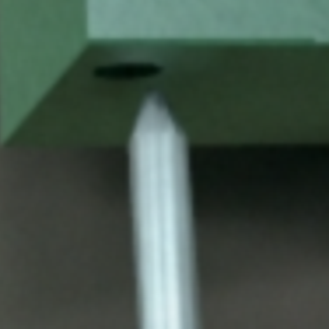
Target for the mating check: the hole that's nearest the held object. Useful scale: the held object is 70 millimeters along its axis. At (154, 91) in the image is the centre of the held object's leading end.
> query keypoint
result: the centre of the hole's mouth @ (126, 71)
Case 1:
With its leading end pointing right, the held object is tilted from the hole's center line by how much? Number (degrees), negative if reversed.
0
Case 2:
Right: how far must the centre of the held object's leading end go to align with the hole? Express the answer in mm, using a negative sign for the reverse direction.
-3.4
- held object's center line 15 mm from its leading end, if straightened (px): (160, 206)
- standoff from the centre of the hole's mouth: 1.6 mm
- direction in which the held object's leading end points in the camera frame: [-0.04, -0.90, 0.42]
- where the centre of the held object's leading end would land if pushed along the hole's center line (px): (153, 79)
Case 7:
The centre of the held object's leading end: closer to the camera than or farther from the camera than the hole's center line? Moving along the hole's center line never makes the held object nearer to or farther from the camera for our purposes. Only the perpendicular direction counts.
farther
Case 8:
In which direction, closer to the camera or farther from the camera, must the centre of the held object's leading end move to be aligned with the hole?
closer
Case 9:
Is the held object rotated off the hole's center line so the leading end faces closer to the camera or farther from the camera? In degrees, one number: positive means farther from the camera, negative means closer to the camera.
10
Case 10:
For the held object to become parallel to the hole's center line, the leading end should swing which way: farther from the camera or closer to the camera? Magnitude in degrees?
10° closer
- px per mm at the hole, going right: 7.9
